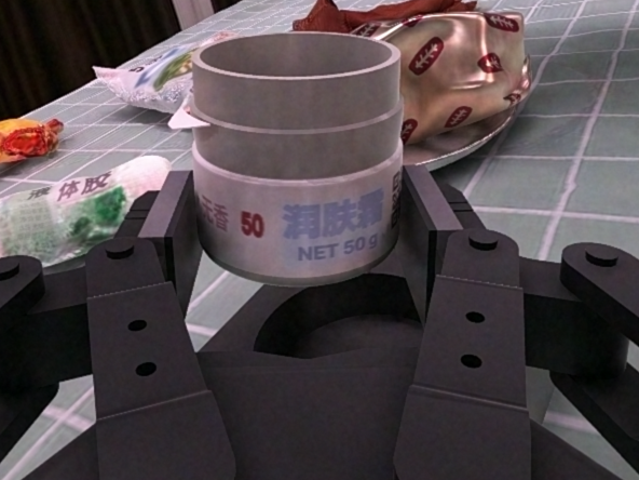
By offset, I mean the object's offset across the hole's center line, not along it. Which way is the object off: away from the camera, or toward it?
away
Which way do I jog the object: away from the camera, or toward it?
toward
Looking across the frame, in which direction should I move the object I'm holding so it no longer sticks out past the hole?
To the right.
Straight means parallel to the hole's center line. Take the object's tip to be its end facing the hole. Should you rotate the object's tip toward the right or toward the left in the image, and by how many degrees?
Toward the right, 13°
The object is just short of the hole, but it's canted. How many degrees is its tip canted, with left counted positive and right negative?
+13°
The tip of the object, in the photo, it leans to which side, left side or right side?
left
